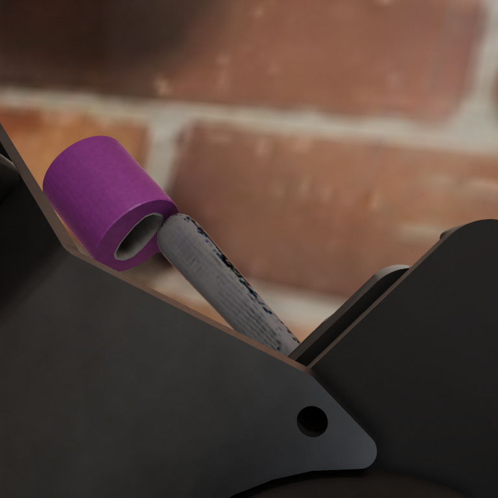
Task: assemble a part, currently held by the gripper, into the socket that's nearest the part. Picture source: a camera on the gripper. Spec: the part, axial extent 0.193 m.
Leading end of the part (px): (166, 223)
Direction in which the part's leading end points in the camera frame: [-0.64, -0.67, 0.39]
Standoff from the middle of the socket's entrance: 2 mm

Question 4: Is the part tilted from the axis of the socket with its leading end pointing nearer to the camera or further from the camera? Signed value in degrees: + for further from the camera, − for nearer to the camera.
0
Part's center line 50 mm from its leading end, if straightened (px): (265, 335)
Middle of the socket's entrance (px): (139, 237)
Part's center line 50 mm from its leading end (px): (265, 334)
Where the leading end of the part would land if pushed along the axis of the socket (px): (163, 220)

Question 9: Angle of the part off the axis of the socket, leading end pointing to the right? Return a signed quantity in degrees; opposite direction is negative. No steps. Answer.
0
